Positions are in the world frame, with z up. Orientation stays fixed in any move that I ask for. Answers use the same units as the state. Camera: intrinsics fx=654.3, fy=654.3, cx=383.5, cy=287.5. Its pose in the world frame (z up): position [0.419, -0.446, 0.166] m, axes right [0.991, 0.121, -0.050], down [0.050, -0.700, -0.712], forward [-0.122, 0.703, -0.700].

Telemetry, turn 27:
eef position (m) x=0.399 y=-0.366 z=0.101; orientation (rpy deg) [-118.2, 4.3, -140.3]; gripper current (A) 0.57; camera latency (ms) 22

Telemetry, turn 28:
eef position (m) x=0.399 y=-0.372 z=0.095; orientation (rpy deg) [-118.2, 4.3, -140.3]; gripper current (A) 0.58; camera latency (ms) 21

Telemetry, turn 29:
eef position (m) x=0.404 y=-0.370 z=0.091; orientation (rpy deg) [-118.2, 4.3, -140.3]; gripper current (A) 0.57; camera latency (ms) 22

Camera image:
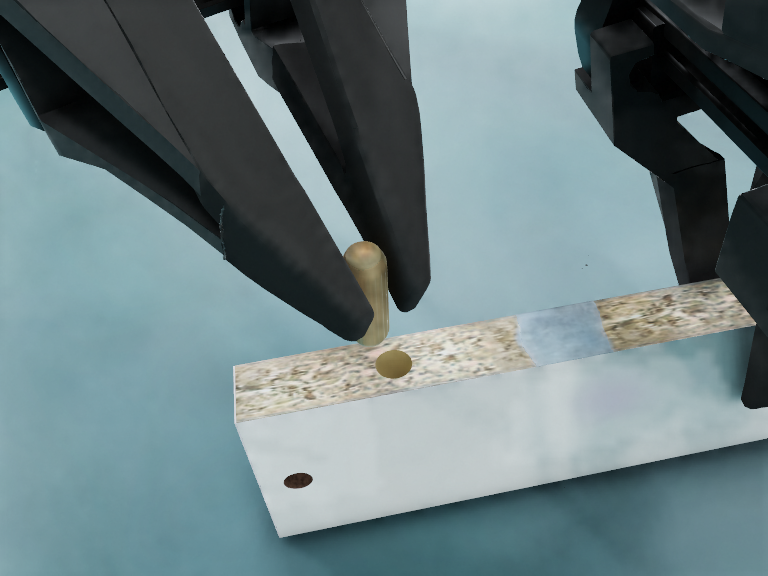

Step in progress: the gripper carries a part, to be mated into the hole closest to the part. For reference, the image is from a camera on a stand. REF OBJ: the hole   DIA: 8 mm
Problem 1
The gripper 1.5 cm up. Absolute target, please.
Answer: x=0.404 y=-0.370 z=0.106
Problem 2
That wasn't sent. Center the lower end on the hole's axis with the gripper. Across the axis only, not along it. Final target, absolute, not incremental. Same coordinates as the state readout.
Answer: x=0.407 y=-0.364 z=0.091
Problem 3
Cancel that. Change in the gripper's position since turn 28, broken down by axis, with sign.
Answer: x=0.005 y=0.002 z=-0.004
